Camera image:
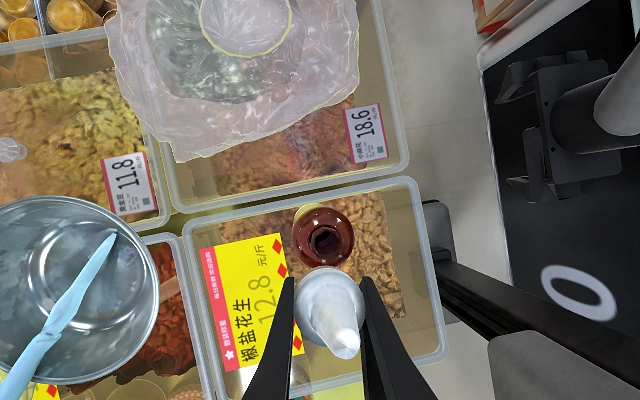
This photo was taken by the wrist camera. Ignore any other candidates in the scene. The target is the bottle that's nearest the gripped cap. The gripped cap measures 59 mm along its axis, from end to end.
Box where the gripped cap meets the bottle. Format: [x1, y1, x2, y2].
[180, 140, 440, 400]
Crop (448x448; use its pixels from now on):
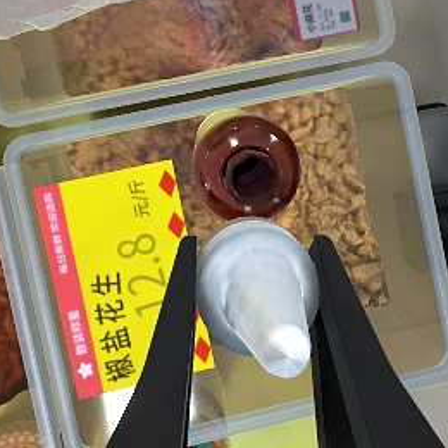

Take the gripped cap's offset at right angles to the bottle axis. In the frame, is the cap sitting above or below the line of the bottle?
Below

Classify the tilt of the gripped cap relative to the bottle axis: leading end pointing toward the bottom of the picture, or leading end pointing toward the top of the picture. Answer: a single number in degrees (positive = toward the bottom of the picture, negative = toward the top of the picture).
7

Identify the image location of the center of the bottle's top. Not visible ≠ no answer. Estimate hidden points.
(254, 180)

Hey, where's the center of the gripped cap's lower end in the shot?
(249, 272)

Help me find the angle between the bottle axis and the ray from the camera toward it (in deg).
10°

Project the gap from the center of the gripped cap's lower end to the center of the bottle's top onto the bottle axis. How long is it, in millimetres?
Unclear from nearly end-on: about 68 to 91 mm. A look from the side would help.

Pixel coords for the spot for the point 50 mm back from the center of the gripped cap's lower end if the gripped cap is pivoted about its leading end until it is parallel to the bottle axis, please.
(277, 375)

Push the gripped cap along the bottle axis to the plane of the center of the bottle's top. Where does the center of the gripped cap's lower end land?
(231, 204)

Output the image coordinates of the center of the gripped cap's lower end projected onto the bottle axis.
(285, 234)
